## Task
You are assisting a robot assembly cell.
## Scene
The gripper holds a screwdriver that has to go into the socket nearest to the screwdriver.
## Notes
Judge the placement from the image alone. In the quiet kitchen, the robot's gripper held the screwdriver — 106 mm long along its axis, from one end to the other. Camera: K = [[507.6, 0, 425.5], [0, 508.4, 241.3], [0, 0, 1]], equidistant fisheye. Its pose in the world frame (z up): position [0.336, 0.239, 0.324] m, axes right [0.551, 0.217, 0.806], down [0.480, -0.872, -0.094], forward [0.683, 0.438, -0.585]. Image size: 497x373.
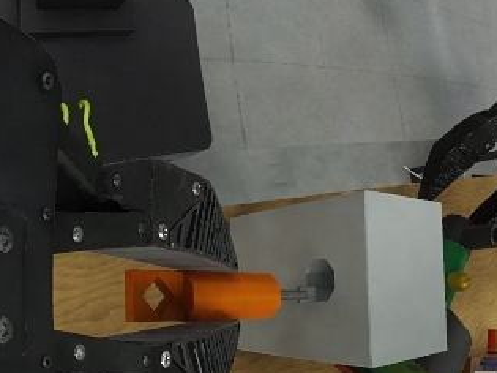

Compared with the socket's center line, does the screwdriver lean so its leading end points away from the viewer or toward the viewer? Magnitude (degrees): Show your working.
If it were straight, the screwdriver would be seen about 49° from end-on
It's seen about 38° from end-on
Its rear end leans 49 - 38 = 11° toward the viewer, so its leading end points away from the viewer
So: 11 deg away
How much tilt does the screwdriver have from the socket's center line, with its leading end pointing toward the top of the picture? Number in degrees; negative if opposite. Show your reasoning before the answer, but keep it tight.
Leading end at (315, 294)
50 mm back along its center line: (242, 295)
If it were straight, that would be at (229, 298)
The difference has a component of 2.6 px toward the top of the picture
At about 2.37 px/mm, that's 2.6 / 2.37 = 1.1 mm
Its rear end leans asin(1.1 / 50) = 1° that way, so its leading end points toward the bottom of the picture
So: -1
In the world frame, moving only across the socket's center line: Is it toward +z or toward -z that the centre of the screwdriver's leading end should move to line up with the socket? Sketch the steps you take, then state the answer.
Move toward the bottom of the picture ≈ -7.0 mm, along [0.45, -0.89, -0.01]
Move away from the viewer ≈ -2.3 mm, along [0.00, 0.01, -1.00]
z: -7.0 × -0.01 + -2.3 × -1.0 = 2.4 mm
So: +z
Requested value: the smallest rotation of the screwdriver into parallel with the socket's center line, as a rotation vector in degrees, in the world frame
[5, -10, 1]
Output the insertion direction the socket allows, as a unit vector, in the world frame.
[0.89, 0.45, 0.00]
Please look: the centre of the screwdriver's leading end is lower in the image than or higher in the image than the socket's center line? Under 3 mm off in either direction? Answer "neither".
Lower
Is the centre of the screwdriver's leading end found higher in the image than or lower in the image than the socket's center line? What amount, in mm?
7.0 mm lower
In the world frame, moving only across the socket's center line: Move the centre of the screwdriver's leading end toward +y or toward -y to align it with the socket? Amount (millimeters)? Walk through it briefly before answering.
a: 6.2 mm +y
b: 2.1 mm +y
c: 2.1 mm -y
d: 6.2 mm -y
Move toward the bottom of the picture ≈ -7.0 mm, along [0.45, -0.89, -0.01]
Move away from the viewer ≈ -2.3 mm, along [0.00, 0.01, -1.00]
y: -7.0 × -0.89 + -2.3 × 0.01 = 6.2 mm
So: a
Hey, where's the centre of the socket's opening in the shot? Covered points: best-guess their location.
(320, 280)
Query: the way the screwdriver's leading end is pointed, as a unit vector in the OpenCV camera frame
[0.43, 0.07, 0.90]
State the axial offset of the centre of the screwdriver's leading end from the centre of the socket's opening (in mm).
1.7
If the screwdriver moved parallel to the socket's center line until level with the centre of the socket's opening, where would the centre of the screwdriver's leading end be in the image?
(317, 294)
